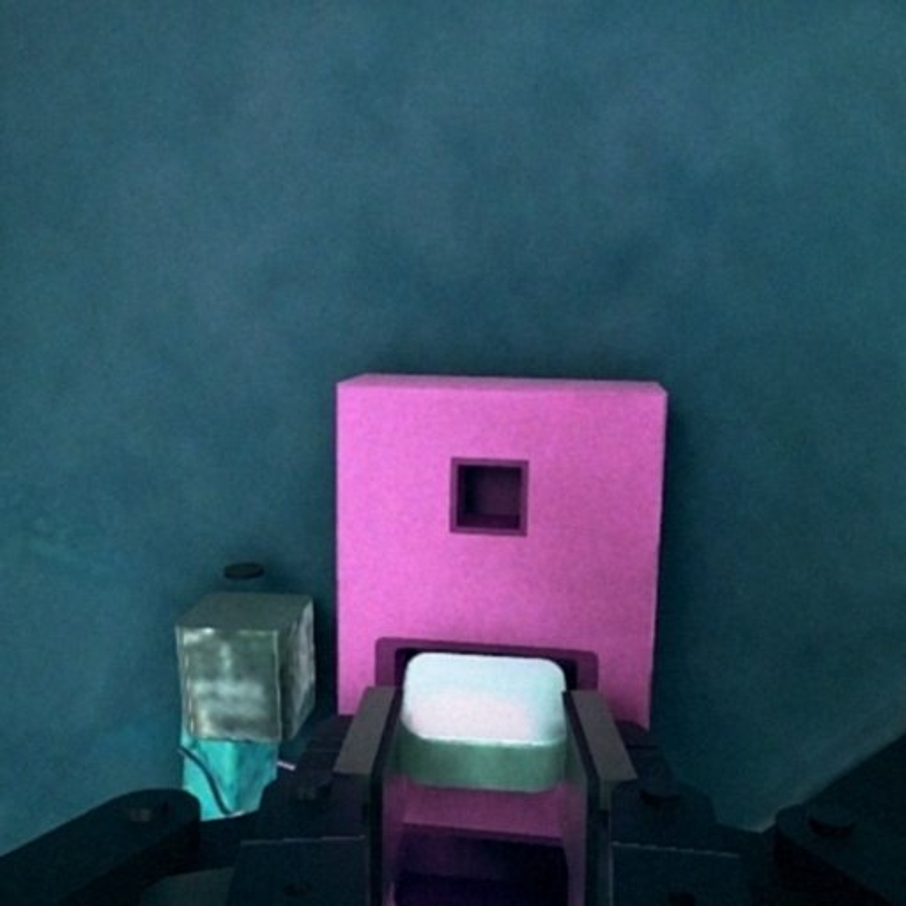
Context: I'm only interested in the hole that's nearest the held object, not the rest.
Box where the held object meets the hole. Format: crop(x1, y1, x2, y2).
crop(340, 536, 710, 906)
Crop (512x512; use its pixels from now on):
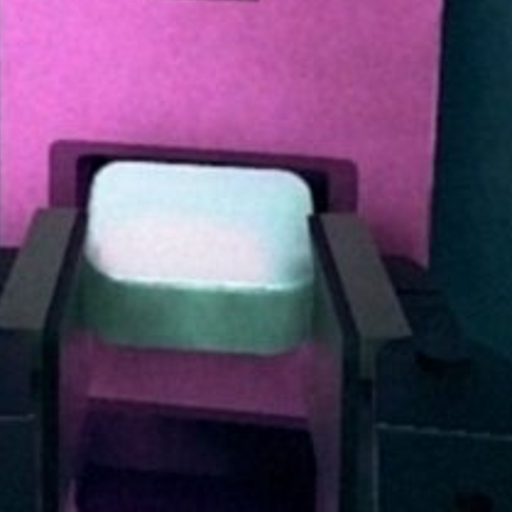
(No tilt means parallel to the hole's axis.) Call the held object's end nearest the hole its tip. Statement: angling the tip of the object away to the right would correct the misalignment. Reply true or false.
true
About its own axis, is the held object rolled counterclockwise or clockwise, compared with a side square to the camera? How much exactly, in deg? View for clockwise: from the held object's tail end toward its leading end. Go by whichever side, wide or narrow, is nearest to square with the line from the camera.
Clockwise, 1°
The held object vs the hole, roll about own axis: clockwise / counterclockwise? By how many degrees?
Clockwise, 2°
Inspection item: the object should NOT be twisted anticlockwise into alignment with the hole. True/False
False
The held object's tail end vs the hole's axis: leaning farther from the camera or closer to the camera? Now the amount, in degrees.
Farther, 11°
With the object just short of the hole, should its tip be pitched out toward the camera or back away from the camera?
Back away from the camera
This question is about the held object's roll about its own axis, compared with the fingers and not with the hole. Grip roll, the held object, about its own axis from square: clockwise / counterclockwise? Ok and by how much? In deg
Clockwise, 2°
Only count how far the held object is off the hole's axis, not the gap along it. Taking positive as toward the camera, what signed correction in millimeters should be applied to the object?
-4.4 mm
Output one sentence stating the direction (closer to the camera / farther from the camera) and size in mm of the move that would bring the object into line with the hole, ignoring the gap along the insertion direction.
Move it 4.4 mm farther from the camera.
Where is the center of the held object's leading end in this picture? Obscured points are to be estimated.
x=200, y=197
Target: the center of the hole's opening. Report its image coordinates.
x=199, y=218
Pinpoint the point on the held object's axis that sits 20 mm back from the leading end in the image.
x=197, y=305
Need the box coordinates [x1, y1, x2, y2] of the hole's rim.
[75, 152, 329, 285]
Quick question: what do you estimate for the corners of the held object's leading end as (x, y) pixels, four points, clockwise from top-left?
x=98, y=160, x=305, y=171, x=299, y=235, x=97, y=223
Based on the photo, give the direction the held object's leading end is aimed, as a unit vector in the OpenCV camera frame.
[0.05, -0.38, 0.93]
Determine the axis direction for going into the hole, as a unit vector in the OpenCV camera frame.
[0.14, -0.17, 0.98]
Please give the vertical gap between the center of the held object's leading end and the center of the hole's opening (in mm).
3.6 mm
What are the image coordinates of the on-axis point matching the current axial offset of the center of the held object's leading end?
x=196, y=230
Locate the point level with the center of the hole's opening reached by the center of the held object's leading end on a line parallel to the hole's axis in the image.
x=203, y=186
